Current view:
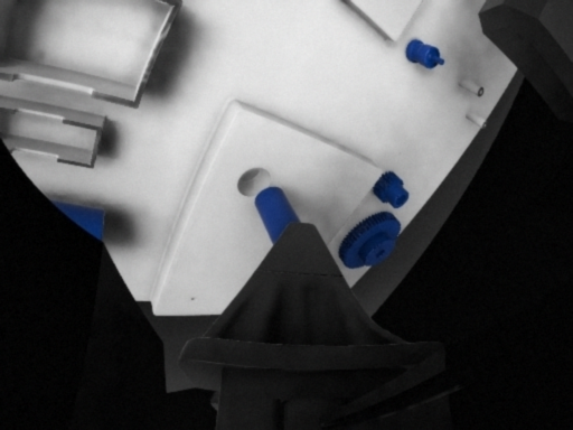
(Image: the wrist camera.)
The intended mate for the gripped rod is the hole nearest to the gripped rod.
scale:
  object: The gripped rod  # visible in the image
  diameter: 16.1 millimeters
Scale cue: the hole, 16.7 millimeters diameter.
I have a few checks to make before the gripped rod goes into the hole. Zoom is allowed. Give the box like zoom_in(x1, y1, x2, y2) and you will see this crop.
zoom_in(190, 140, 310, 260)
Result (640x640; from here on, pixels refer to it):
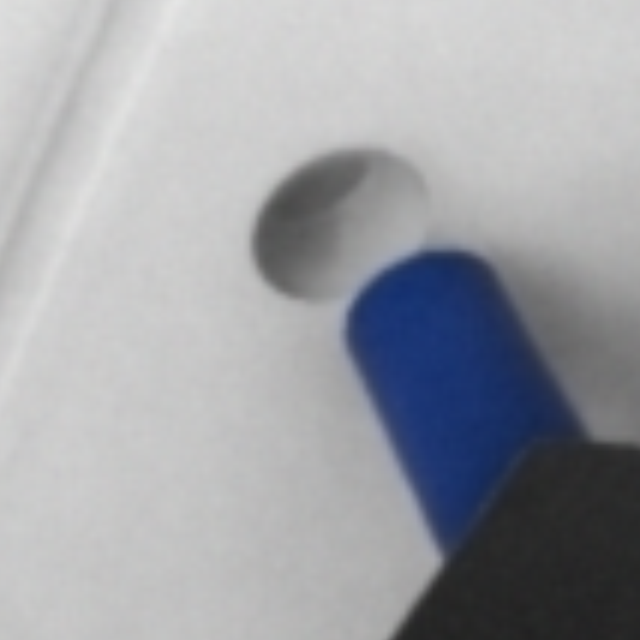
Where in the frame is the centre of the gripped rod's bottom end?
(423, 312)
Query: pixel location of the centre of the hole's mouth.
(343, 228)
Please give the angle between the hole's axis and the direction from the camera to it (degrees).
41°
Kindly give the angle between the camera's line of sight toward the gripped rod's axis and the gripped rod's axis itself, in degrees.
46°
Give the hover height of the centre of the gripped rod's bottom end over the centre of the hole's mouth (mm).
2.3 mm
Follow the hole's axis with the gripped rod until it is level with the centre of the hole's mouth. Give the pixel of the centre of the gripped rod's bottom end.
(414, 298)
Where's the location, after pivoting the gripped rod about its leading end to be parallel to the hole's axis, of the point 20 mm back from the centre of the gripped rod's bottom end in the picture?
(507, 454)
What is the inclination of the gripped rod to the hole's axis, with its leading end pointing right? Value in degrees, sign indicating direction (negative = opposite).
+3
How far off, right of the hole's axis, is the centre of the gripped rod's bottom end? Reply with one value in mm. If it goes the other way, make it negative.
+2.4
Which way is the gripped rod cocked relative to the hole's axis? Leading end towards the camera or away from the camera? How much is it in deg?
towards, 1°
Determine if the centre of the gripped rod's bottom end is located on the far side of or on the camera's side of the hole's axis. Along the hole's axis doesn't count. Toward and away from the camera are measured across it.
far side
